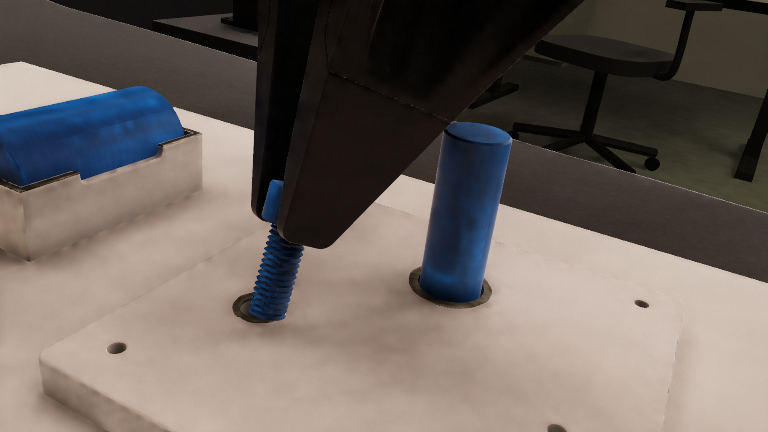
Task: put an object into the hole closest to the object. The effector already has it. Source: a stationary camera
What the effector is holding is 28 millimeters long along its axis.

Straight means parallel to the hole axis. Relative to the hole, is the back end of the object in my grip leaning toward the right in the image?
Yes
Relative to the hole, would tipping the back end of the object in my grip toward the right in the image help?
No
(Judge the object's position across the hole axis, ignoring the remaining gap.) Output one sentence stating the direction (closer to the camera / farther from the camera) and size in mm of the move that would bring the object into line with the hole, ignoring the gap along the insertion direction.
Move it 8.5 mm farther from the camera.
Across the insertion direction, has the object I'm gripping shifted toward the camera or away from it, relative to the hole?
It has shifted toward the camera.
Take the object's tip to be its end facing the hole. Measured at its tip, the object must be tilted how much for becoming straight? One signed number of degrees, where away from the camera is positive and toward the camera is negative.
+16°
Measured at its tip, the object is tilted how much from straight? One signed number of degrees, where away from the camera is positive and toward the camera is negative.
-16°
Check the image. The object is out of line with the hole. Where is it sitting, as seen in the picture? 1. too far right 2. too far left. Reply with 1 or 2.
1
